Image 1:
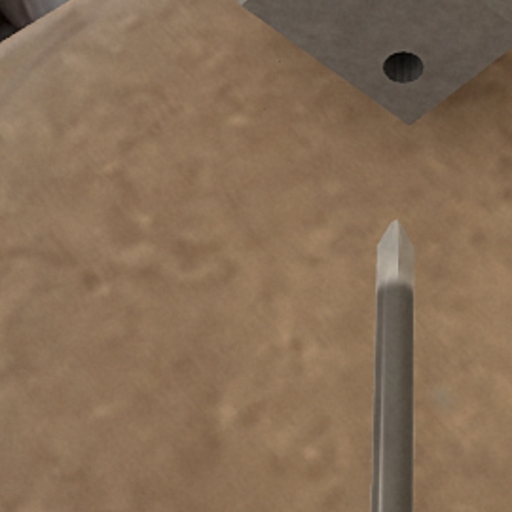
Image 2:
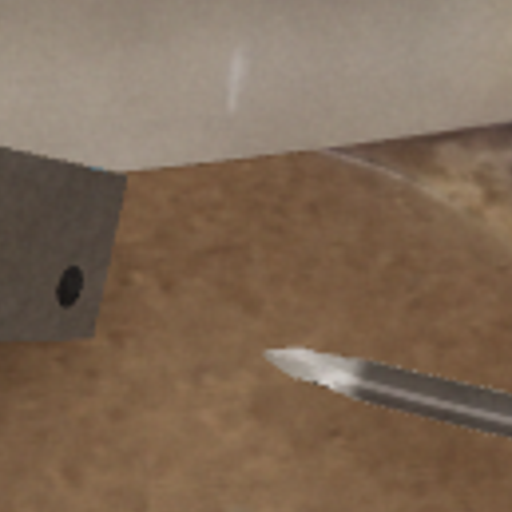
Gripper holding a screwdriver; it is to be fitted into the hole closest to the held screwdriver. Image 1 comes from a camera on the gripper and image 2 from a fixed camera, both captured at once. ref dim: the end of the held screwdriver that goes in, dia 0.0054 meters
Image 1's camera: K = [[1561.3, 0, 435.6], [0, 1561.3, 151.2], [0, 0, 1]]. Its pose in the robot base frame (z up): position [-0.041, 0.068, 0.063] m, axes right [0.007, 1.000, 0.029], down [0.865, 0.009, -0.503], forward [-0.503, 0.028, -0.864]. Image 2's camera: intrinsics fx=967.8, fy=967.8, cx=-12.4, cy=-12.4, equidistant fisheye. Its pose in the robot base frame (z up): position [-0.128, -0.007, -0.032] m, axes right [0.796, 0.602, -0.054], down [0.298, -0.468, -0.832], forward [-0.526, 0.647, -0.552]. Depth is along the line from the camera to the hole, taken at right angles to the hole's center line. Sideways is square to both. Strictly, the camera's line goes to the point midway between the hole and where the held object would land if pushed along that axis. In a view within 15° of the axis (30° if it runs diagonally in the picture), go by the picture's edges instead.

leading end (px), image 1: (396, 221)
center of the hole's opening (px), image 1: (403, 67)
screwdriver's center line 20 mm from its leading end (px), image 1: (394, 330)
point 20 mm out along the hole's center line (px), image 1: (403, 153)
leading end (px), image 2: (265, 353)
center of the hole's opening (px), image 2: (70, 286)
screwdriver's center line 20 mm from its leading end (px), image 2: (406, 391)
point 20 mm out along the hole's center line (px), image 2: (185, 318)
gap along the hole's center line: 32.6 mm
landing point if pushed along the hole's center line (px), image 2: (69, 299)
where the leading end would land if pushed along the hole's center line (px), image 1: (397, 75)
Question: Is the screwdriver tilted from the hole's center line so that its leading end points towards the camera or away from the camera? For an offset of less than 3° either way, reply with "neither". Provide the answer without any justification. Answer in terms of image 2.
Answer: neither
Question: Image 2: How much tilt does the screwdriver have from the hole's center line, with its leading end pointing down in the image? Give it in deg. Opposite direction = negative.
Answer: -1
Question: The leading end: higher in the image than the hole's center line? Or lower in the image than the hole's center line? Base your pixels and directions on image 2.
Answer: lower
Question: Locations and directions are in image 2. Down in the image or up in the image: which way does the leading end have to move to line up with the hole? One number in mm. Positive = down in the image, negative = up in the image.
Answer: -1.9
